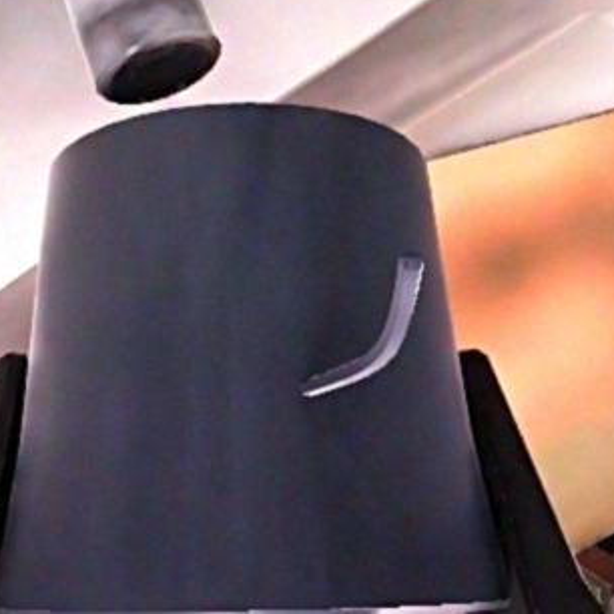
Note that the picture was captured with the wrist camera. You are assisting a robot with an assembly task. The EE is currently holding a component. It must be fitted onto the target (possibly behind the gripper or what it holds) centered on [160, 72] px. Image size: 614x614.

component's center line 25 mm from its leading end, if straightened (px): [307, 359]

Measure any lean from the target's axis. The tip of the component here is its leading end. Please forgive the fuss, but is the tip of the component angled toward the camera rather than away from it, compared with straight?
No

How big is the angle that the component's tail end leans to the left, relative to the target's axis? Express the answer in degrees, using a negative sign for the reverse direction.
19

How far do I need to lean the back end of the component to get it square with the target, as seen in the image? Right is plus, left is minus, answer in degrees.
19°
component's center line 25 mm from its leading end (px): [242, 371]
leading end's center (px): [236, 183]
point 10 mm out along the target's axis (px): [185, 137]
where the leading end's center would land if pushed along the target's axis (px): [202, 98]

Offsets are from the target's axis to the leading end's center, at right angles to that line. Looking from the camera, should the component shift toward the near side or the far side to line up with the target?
Near side

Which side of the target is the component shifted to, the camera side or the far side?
The far side, 13.4 mm.
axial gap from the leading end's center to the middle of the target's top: 13.9 mm
